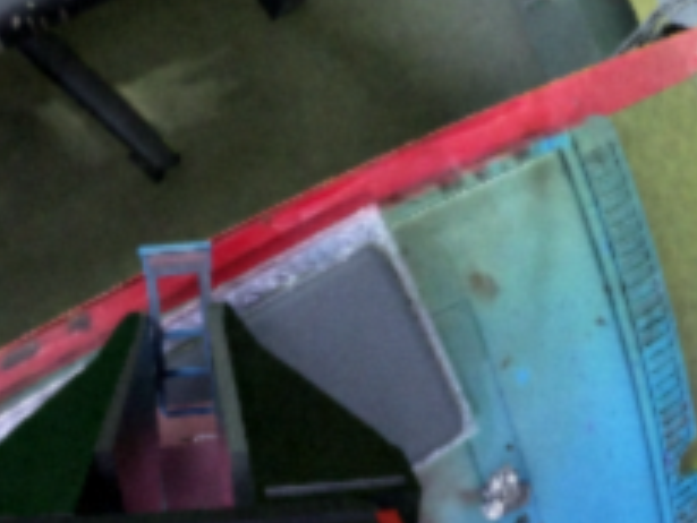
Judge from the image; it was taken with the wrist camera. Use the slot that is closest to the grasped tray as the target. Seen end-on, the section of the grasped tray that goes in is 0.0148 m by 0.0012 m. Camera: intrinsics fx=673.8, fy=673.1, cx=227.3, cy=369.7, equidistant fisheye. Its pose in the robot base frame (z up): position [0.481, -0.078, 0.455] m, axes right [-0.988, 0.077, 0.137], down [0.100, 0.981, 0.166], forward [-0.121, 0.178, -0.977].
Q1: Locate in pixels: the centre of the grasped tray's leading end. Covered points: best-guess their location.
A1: (190, 415)

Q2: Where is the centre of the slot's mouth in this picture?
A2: (216, 435)

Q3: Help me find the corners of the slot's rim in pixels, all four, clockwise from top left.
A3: (184, 438), (247, 431), (248, 433), (184, 440)

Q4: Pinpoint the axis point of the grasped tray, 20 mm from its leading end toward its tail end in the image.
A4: (183, 337)

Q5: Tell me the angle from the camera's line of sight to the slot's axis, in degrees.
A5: 74

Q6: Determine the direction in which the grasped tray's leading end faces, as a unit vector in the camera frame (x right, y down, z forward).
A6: [0.07, 0.94, 0.33]

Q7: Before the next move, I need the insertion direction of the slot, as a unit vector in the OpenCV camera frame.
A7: [0.08, 0.98, 0.18]

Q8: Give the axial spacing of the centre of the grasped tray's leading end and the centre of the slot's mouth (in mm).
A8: 5.0

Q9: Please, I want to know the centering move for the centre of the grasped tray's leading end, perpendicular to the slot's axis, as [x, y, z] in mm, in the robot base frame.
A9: [-5.6, 0.0, 3.6]

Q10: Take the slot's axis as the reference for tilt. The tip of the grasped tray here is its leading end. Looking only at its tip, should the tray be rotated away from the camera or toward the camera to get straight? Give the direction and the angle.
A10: Toward the camera, 9°

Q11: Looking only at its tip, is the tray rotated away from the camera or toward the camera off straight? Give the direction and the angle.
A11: Away from the camera, 9°

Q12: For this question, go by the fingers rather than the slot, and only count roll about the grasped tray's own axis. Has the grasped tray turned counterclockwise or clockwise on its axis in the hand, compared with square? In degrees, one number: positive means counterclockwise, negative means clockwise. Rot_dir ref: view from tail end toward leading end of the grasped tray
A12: -1

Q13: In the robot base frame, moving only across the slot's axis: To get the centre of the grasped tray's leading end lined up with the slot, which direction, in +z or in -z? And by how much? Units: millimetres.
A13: Unclear from this view: somewhere between 1.0 mm -z and 12.0 mm +z. I'd look again from closer, or from another side.

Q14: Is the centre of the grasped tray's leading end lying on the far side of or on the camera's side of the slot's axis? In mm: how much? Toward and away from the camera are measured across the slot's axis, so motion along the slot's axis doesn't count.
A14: Hard to tell from this view: probably between 4.0 mm to the camera's side and 9.0 mm to the far side. I'd look again from closer, or from another side.

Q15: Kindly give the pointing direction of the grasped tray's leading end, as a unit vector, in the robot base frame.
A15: [-0.01, 0.99, -0.16]

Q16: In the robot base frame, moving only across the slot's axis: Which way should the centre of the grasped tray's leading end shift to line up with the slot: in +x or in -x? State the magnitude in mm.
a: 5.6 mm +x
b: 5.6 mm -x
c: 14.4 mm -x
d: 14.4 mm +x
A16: b

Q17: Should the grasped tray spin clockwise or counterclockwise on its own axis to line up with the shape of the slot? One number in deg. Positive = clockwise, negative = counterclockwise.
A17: -6

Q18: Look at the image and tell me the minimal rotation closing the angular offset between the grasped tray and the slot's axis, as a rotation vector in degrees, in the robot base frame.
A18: [9, 0, -1]
